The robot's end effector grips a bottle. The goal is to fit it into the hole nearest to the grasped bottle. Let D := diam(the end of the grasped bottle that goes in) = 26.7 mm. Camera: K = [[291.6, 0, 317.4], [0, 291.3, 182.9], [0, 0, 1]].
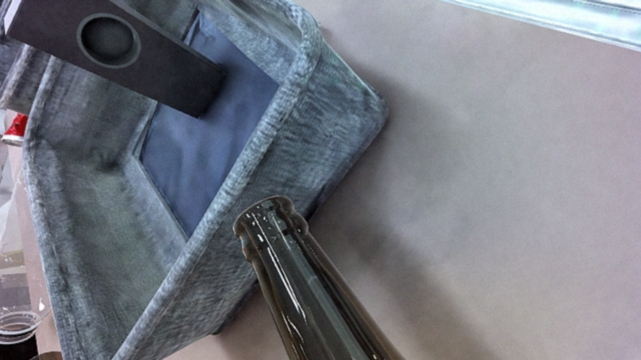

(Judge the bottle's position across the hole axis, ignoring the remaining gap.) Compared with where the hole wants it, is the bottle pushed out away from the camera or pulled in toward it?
Pushed out
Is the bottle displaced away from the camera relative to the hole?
Yes
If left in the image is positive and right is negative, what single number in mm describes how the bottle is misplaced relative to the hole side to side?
-18.9 mm
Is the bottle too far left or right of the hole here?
right
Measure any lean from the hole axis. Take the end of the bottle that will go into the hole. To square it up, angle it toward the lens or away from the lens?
Away from the lens
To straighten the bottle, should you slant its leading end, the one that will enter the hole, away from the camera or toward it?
away
